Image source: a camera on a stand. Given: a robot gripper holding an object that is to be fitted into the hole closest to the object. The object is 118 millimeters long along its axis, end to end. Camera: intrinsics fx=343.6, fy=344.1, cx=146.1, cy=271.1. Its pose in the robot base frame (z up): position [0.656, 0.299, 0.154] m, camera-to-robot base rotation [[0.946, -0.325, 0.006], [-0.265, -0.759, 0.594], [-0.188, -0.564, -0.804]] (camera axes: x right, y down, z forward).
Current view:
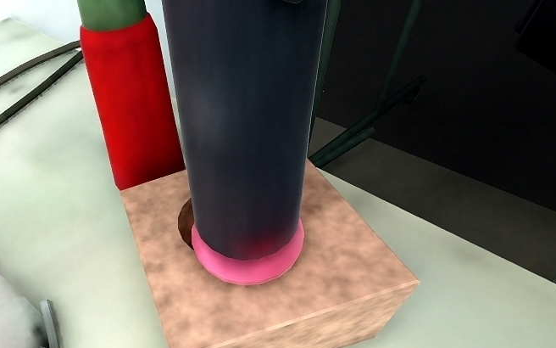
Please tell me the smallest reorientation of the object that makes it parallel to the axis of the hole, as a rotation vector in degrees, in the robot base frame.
[-5, 4, 0]
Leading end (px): (245, 238)
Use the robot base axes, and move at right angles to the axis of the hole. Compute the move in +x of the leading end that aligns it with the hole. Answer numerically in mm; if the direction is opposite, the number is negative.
-0.9
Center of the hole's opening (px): (226, 219)
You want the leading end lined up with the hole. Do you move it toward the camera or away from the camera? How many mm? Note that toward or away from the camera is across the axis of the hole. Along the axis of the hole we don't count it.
13.3 mm away
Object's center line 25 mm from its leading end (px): (246, 194)
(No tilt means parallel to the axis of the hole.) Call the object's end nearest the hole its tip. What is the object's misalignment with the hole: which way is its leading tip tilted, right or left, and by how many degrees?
Right, 1.5 degrees
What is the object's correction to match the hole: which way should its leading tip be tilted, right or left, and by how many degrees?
Left, 1.5 degrees
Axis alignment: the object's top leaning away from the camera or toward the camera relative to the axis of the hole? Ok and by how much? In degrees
6.3 degrees toward
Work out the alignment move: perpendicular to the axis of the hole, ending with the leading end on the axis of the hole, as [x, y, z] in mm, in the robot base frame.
[-0.9, 15.2, 0.0]
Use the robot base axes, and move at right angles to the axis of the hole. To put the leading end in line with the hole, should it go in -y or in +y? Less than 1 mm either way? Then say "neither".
+y
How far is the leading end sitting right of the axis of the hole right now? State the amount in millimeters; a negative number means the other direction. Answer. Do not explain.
+7.3
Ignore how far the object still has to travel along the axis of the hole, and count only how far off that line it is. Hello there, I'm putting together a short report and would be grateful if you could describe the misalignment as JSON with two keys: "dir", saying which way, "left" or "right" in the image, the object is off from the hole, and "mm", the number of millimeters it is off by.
{"dir": "right", "mm": 7.3}
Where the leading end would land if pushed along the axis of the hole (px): (244, 244)
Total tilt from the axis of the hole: 6.4 degrees
